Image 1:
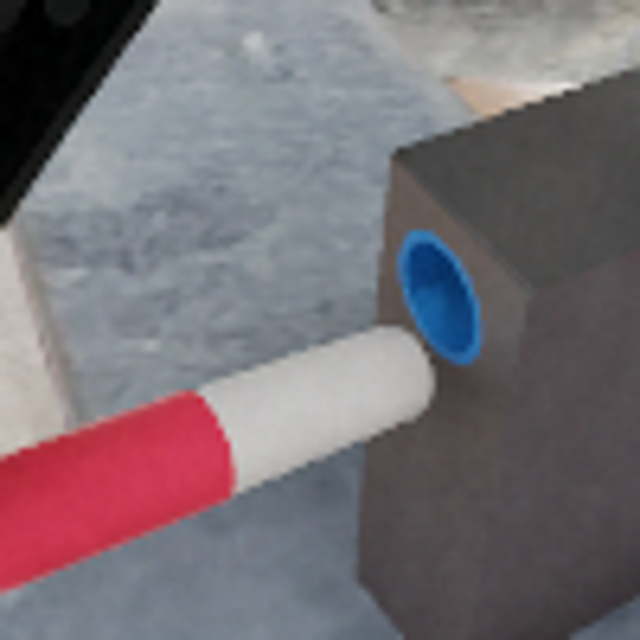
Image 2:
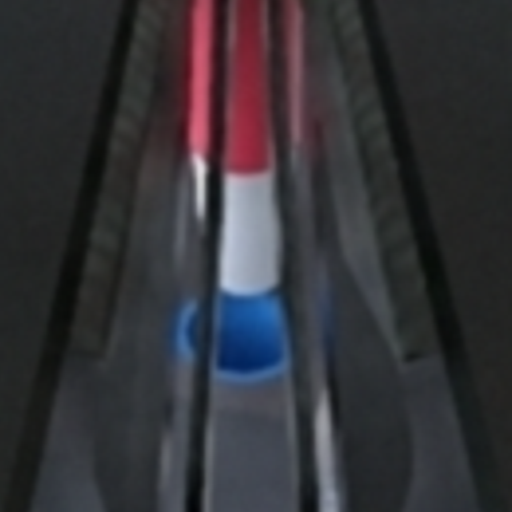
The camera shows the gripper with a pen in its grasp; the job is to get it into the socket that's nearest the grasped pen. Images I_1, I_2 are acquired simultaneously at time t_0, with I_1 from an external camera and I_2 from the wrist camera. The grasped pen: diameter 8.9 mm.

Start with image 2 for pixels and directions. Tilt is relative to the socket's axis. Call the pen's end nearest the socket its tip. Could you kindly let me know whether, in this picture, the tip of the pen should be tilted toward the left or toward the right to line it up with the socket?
The tip should be tilted toward the left.
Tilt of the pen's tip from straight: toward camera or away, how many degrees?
Away, 8°
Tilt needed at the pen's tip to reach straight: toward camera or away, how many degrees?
Toward, 8°
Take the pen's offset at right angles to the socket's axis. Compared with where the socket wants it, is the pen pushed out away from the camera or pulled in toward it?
Pushed out
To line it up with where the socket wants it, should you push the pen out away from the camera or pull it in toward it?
Pull in
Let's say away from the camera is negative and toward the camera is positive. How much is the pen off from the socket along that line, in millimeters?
-5.8 mm
